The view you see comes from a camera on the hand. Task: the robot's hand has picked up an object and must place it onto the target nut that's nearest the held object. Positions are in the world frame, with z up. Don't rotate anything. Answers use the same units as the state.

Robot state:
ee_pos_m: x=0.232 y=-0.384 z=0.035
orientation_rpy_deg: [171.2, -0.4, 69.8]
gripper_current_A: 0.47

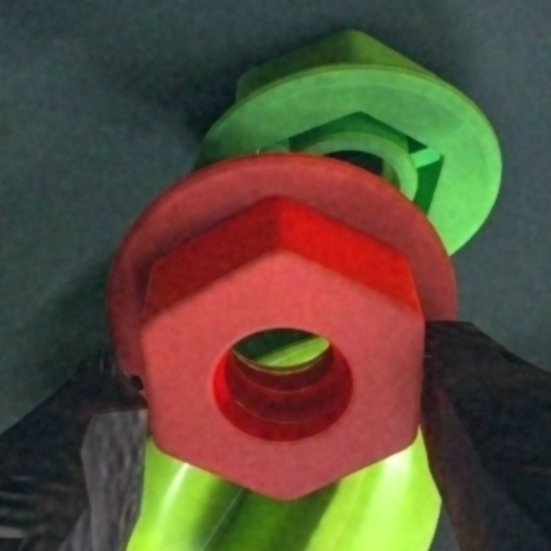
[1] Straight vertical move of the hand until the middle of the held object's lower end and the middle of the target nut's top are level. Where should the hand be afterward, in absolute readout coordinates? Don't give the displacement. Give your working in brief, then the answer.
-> Now at x=0.232 y=-0.384 z=0.035
Move by x=0.000 y=0.000 z=-0.015
x: 0.232 + 0.000 = 0.232
y: -0.384 + 0.000 = -0.384
z: 0.035 - 0.015 = 0.020
Answer: x=0.232 y=-0.384 z=0.020
